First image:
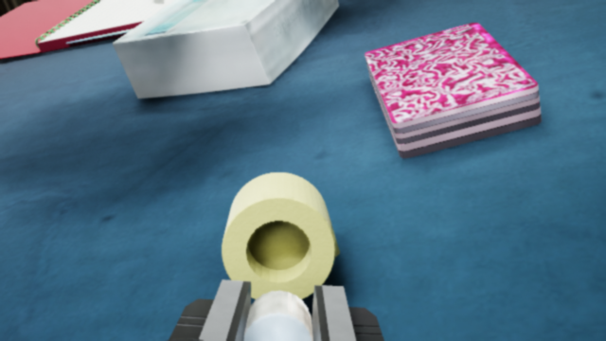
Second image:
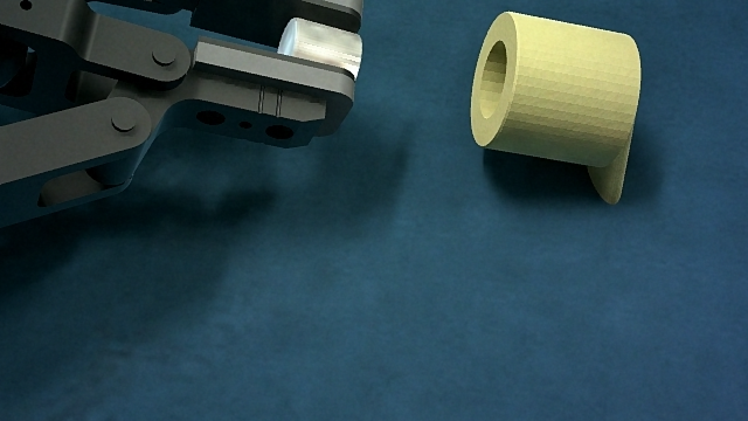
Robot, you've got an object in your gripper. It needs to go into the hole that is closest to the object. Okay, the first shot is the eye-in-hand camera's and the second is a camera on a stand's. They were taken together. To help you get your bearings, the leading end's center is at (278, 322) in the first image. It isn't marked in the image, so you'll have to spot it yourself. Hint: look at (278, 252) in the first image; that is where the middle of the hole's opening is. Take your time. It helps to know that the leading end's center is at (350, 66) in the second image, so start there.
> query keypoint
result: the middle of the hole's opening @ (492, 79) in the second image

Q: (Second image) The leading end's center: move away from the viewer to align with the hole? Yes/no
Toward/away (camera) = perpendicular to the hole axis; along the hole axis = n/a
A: no
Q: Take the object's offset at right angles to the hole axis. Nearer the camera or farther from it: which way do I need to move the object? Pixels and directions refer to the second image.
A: Nearer the camera.
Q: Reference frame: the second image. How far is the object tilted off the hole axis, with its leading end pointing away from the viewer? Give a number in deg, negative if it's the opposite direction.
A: +5
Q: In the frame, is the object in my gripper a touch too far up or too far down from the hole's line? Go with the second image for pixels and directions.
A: down
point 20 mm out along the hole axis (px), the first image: (278, 278)
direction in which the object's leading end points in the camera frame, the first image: [-0.02, -0.11, 0.99]
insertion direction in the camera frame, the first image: [-0.03, -0.23, 0.97]
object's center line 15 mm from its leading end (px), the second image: (290, 51)
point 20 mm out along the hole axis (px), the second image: (413, 64)
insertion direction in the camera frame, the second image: [0.96, 0.15, 0.22]
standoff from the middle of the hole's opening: 34 mm
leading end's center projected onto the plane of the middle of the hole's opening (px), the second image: (485, 91)
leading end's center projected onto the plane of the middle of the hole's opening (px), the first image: (278, 269)
